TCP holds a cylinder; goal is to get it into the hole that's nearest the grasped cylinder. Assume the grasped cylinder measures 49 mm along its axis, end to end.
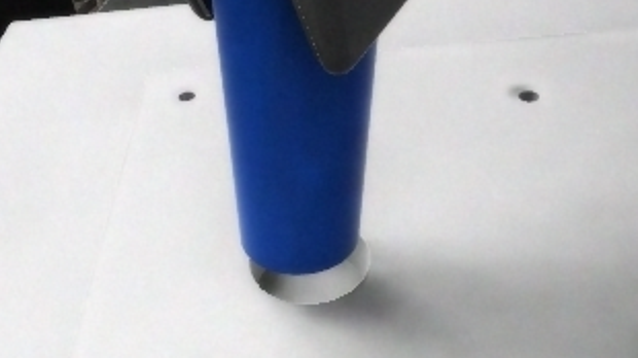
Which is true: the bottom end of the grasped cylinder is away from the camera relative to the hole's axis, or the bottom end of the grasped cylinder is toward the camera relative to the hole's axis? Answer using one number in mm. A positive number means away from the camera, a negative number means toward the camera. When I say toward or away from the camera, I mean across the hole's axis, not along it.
-1.5
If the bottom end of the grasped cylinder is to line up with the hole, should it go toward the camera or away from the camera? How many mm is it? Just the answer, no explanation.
Away, 1.5 mm
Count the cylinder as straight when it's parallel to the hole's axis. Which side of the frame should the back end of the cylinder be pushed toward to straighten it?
Left
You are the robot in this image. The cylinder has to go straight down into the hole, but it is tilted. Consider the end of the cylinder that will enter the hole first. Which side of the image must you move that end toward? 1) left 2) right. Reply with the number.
2
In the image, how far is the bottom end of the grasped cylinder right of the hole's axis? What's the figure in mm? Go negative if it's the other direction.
-1.3
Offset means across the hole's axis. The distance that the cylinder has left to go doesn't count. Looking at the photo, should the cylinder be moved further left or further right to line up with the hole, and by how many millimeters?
Further right, 1.3 mm
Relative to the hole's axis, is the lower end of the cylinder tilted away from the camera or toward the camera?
Toward
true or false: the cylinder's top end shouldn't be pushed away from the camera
true
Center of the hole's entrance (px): x=309, y=257
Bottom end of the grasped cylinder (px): x=299, y=236
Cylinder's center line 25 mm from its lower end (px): x=296, y=43
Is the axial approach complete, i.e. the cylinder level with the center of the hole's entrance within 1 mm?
No
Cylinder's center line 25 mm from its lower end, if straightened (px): x=289, y=49
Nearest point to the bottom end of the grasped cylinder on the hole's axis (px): x=308, y=227
